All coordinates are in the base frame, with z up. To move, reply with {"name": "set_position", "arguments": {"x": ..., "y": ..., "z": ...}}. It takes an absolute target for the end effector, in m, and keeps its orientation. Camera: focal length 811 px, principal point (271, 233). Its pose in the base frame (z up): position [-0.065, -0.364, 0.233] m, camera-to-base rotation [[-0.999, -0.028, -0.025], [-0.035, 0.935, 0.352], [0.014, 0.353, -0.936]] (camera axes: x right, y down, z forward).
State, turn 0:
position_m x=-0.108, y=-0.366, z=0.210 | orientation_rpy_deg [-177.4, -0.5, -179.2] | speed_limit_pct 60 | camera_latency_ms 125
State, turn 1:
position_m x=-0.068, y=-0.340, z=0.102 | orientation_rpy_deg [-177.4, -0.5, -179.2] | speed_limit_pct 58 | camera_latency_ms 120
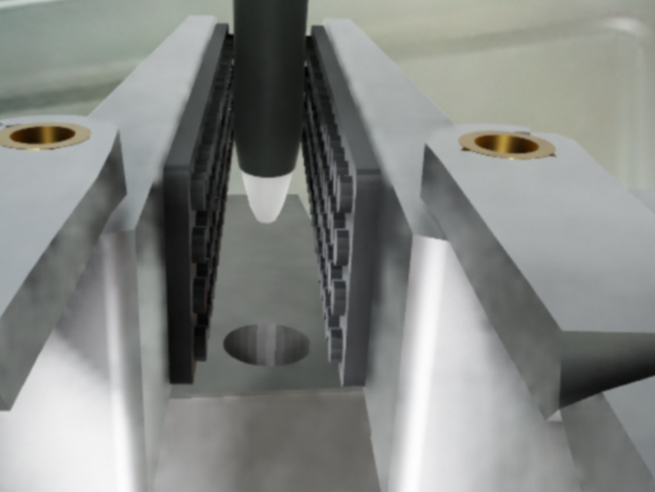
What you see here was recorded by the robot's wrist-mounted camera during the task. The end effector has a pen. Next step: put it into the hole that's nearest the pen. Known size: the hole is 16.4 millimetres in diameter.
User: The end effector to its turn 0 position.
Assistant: {"name": "set_position", "arguments": {"x": -0.108, "y": -0.366, "z": 0.210}}
